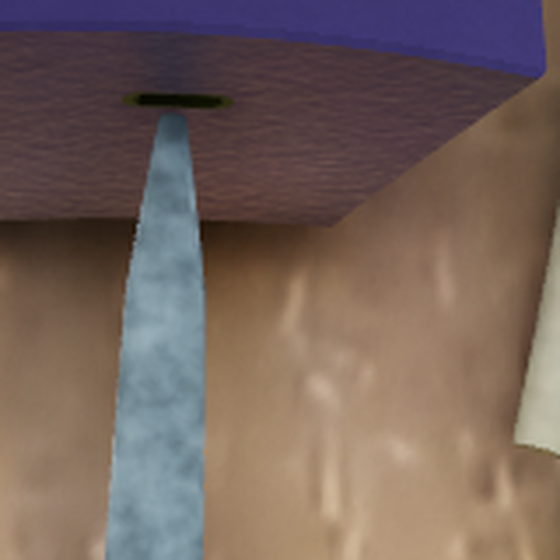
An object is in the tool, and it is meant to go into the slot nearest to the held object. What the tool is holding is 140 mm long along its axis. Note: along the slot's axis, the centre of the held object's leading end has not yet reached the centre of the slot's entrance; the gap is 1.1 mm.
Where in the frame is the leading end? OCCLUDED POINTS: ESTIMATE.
(172, 117)

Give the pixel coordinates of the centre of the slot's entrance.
(177, 100)

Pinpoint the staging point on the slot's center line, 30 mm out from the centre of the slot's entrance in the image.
(189, 551)

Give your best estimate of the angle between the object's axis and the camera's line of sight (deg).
70 degrees

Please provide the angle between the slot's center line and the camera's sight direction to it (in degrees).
69 degrees

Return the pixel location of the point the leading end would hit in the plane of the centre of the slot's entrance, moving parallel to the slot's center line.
(172, 103)

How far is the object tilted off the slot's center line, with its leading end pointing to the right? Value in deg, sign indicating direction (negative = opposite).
3

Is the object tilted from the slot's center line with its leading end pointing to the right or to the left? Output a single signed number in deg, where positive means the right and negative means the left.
3

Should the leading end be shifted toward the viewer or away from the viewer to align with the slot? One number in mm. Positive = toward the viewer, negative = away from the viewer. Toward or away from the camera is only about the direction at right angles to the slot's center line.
0

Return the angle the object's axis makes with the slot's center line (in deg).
4 degrees
